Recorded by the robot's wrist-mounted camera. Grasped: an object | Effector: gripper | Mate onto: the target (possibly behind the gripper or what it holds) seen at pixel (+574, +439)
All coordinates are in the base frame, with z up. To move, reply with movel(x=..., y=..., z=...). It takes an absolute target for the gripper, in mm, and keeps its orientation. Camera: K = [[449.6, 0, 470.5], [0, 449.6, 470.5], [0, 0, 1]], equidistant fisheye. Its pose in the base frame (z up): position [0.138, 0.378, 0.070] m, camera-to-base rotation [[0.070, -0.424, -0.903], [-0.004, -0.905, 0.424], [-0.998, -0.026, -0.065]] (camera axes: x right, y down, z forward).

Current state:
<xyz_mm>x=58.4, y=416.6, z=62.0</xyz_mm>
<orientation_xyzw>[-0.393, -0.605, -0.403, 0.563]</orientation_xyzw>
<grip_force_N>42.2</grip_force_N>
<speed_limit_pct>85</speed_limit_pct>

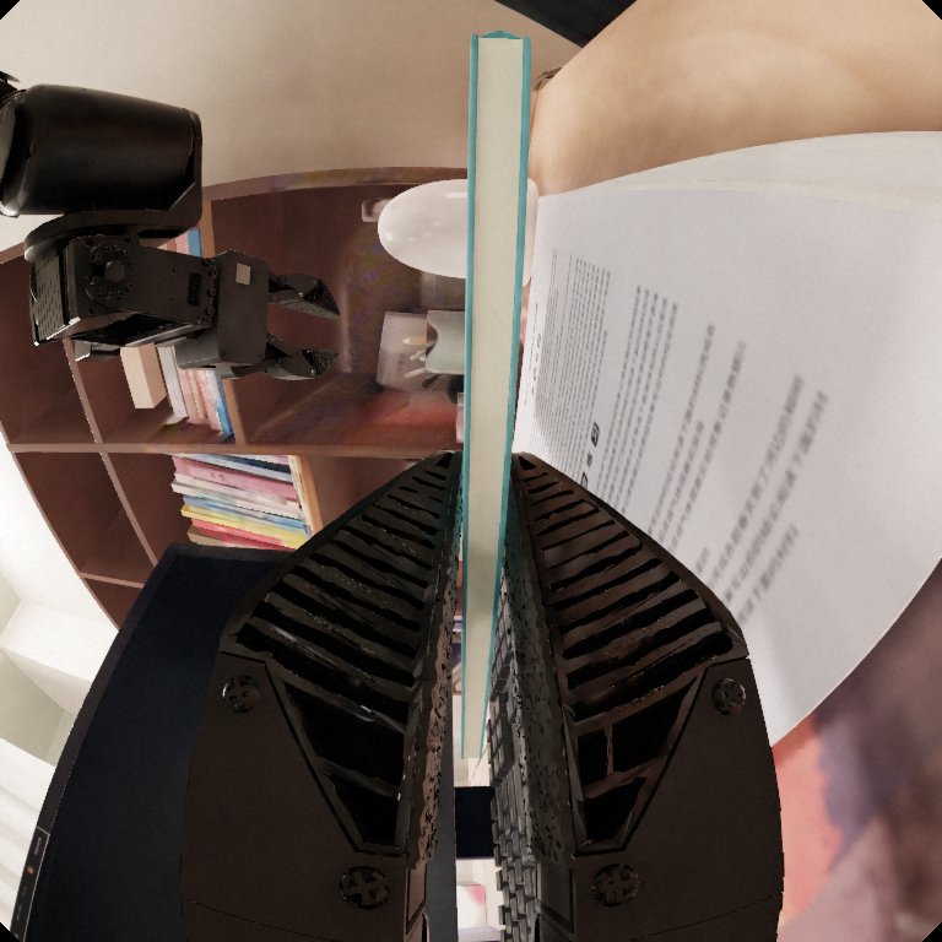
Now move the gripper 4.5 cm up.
movel(x=58.4, y=416.6, z=107.0)

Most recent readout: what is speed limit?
85%
